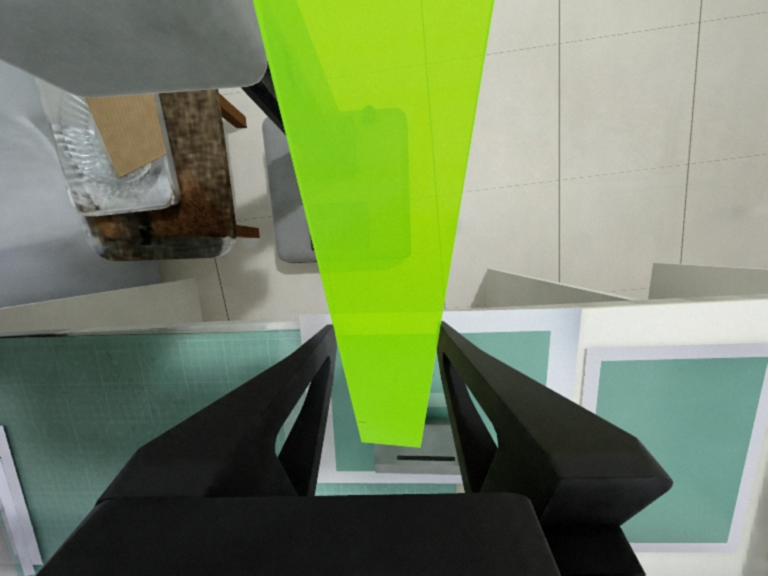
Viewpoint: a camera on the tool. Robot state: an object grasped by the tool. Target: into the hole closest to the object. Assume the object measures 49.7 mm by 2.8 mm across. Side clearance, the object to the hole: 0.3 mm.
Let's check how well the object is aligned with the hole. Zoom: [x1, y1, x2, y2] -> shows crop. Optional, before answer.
[300, 320, 510, 530]
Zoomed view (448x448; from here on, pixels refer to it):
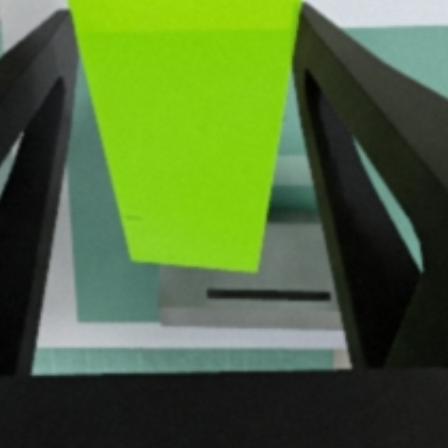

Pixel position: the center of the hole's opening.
x=268, y=295

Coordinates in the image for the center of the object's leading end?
x=193, y=262

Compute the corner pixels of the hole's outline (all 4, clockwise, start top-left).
x=207, y=288, x=329, y=291, x=331, y=301, x=207, y=298

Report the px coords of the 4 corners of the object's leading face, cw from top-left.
x=133, y=253, x=255, y=264, x=256, y=272, x=132, y=261

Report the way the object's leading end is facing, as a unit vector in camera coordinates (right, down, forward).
[0.03, 0.77, 0.63]

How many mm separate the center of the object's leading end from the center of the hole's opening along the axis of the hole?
Unclear from this far: about 12 to 40 mm. A closer look would help.

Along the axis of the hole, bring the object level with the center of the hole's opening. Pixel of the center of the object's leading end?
x=194, y=279

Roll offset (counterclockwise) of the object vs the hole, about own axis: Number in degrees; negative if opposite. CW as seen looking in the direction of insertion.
-3.8

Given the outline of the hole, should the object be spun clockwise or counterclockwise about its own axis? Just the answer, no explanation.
counterclockwise

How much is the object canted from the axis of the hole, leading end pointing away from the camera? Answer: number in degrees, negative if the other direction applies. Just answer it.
-0.9

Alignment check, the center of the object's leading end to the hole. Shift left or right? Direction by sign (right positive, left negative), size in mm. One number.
+31
